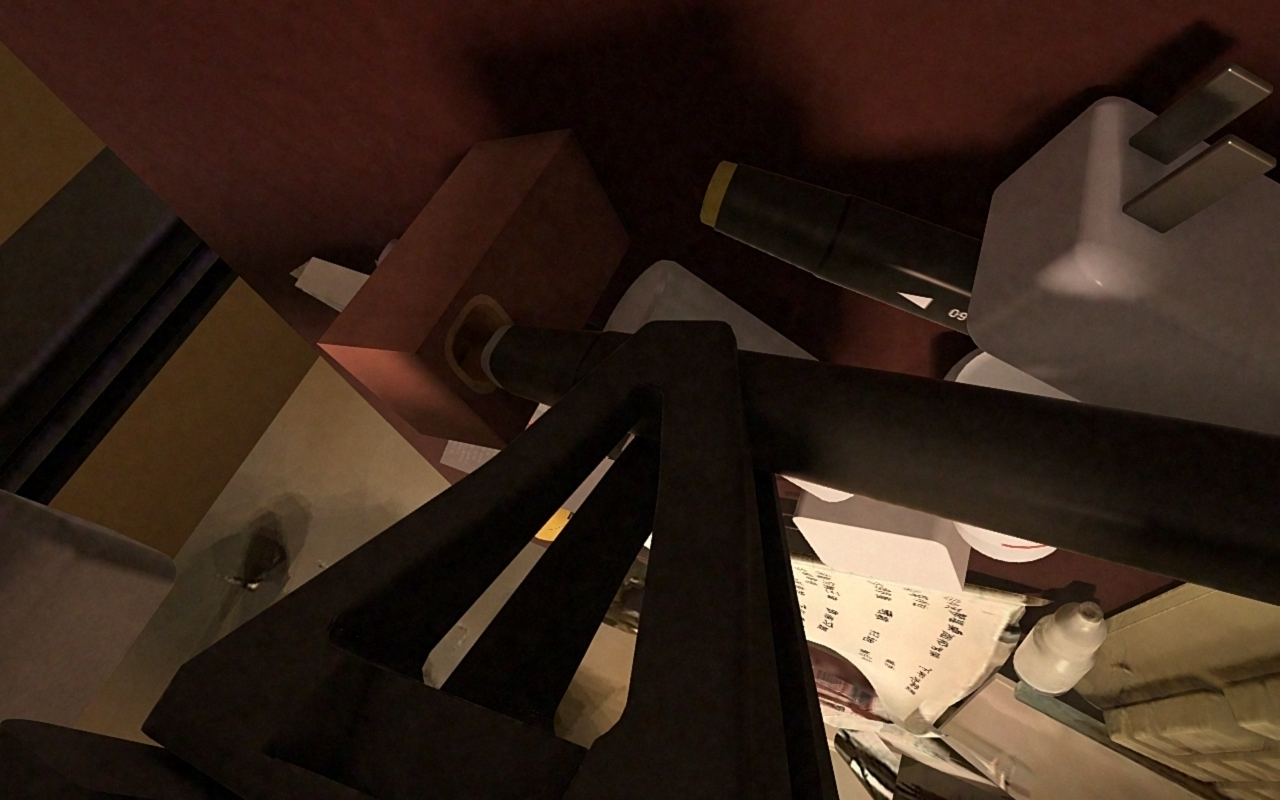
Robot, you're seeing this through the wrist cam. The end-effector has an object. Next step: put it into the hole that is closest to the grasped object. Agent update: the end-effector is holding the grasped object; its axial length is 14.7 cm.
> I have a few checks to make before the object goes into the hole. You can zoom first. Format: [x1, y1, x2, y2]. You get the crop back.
[400, 220, 630, 450]
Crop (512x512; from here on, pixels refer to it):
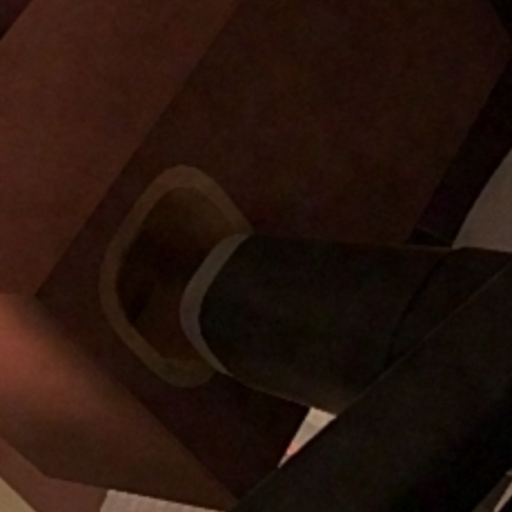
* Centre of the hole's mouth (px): [187, 278]
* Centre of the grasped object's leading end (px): [230, 304]
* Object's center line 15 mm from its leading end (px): [357, 331]
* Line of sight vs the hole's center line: 43 deg
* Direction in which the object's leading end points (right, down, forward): [-0.80, -0.18, 0.57]
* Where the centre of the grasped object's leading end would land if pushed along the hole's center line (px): [206, 302]
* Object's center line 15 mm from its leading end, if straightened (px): [363, 316]
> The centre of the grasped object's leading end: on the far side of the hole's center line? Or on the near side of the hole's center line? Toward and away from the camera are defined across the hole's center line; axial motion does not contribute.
Far side
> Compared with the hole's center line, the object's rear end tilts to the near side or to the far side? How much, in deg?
Near side, 2 deg
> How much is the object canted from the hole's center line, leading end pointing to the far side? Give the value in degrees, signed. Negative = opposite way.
2
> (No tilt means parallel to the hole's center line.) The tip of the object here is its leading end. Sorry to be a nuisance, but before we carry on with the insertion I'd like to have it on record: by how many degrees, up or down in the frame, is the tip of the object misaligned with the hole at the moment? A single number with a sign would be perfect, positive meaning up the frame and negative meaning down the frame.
+5°
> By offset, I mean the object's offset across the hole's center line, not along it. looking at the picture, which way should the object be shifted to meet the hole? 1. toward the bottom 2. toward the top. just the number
2
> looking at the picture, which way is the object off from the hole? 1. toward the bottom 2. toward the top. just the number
1
